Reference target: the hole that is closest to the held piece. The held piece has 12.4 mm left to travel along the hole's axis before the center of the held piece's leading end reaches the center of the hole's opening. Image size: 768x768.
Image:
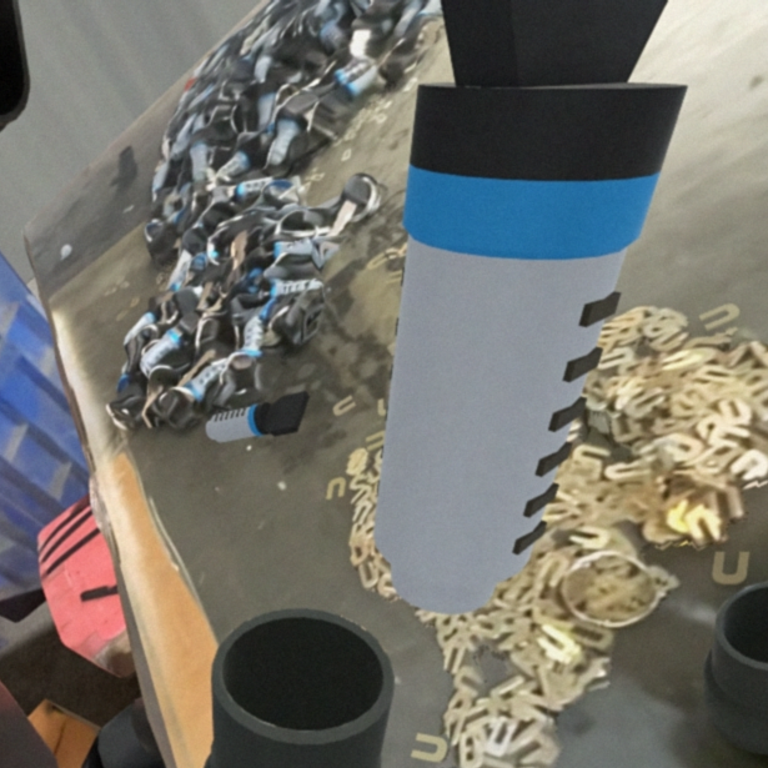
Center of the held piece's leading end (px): [441, 582]
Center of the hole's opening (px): [303, 665]
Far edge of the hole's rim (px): [316, 614]
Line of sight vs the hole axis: 45°
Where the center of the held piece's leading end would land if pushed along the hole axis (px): [420, 670]
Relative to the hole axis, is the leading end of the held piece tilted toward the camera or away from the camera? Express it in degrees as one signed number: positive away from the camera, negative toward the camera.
0
